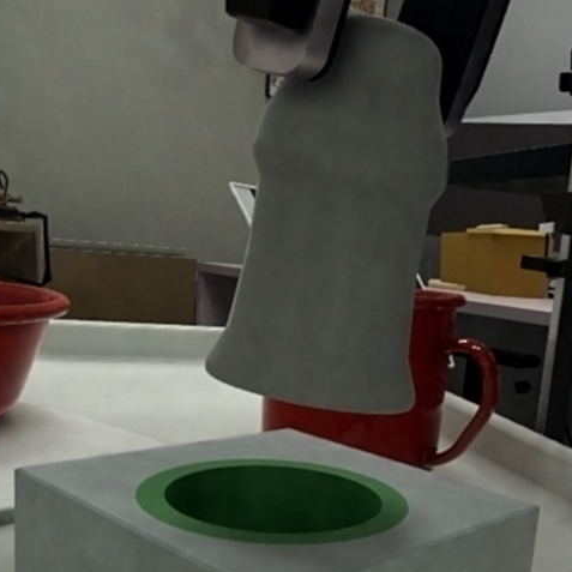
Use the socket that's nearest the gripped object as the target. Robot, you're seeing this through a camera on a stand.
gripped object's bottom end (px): [310, 388]
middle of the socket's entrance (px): [275, 495]
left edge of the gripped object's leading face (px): [204, 369]
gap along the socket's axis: 25 mm
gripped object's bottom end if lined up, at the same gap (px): [282, 383]
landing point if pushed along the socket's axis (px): [301, 500]
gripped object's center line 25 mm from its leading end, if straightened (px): [318, 267]
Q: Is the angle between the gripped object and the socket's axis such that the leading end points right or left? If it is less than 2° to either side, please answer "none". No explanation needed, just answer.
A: left
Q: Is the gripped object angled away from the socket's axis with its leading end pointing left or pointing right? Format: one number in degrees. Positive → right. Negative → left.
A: -5.8
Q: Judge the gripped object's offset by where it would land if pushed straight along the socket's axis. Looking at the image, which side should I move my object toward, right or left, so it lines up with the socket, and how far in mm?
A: Left, 6 mm
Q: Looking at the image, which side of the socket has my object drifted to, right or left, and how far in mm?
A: Right, 6 mm
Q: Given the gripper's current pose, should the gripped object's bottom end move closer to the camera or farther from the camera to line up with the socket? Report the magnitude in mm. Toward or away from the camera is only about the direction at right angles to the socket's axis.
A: 3 mm farther
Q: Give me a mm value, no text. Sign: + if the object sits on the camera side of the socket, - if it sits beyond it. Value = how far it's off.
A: 3
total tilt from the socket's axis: 5.9°
